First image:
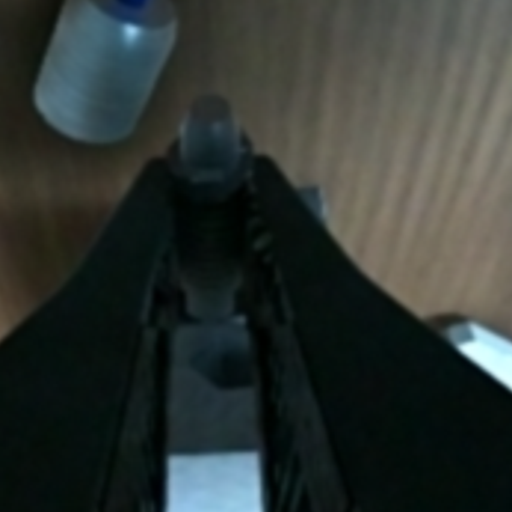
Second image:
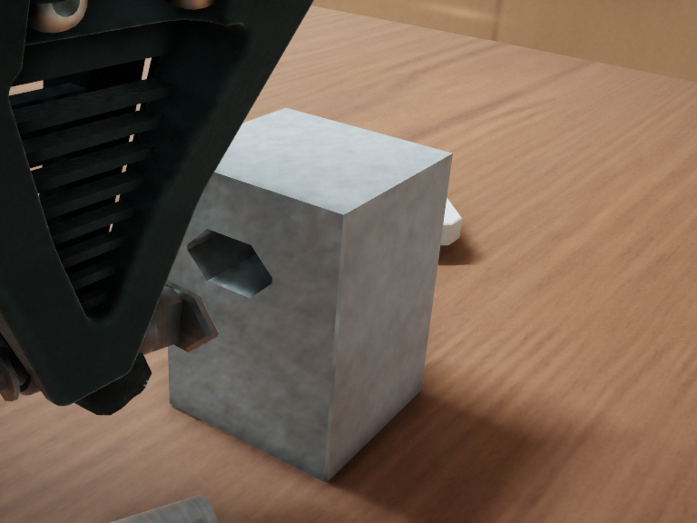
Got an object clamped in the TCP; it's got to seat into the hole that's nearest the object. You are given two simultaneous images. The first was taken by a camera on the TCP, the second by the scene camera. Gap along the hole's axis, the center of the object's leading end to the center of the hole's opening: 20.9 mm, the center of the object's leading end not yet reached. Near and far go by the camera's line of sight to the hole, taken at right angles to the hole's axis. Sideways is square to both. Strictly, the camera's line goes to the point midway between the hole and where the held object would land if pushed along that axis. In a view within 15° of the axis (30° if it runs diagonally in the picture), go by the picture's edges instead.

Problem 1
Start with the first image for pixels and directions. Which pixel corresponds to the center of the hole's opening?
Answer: (250, 359)
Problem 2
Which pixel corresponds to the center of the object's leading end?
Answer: (209, 298)
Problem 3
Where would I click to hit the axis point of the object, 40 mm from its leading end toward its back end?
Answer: (210, 143)
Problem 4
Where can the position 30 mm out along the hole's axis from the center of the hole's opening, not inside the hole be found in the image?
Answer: (242, 261)
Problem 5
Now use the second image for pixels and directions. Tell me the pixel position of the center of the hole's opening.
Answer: (228, 263)
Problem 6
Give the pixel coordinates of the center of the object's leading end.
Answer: (179, 311)
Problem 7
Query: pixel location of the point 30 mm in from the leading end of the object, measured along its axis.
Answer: (37, 356)
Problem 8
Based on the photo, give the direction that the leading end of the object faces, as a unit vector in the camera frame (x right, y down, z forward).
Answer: [0.59, -0.19, 0.78]
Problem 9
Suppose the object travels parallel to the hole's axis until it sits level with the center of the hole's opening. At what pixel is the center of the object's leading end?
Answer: (250, 271)
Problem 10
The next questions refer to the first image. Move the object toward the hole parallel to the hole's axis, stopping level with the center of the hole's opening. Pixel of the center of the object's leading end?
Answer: (219, 362)
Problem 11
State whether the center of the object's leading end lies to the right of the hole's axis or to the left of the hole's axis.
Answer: left
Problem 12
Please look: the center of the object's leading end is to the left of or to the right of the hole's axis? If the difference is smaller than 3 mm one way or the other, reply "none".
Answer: left
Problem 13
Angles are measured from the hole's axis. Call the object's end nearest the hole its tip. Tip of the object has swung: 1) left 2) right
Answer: 1
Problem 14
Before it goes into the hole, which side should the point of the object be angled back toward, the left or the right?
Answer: It should be angled back toward the right.
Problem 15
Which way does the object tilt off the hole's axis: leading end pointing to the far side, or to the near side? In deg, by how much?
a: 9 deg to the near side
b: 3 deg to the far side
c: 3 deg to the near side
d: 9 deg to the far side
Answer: d
